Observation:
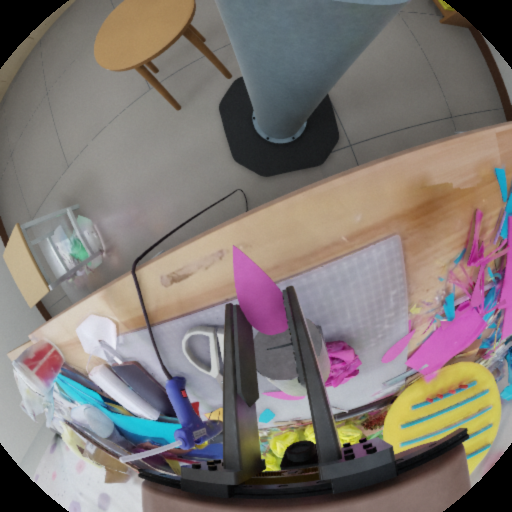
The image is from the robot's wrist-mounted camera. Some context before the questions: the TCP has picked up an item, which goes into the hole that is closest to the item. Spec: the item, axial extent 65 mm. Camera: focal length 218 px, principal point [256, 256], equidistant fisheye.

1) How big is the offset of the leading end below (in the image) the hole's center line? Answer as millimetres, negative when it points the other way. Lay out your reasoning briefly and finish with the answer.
Leading end at [277, 333], hole at [284, 345]
Gap along the axis ≈ 22.0 mm
Pushed straight in, it lands at [287, 347]
Its miss has a component of 2.2 px toward the bottom of the picture
Scale that way ≈ 1.22 px/mm
Offset = 2.2 / 1.22 = 1.8 mm
Answer: 1.8
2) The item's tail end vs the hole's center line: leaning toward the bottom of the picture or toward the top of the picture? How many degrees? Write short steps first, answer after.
Leading end at [277, 333]
50 mm back along its center line: [245, 269]
If it were straight, that would be at [244, 283]
The difference has a component of 15.4 px toward the top of the picture
At about 1.43 px/mm, that's 15.4 / 1.43 = 10.8 mm
Its tail end leans asin(10.8 / 50) = 12° that way, so its leading end points toward the bottom of the picture
Answer: up, 12 degrees
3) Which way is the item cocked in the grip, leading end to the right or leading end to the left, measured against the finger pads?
right
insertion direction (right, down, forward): [0.38, 0.72, 0.58]
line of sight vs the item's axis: 45 degrees
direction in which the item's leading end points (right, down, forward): [0.38, 0.83, 0.40]
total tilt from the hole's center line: 12 degrees
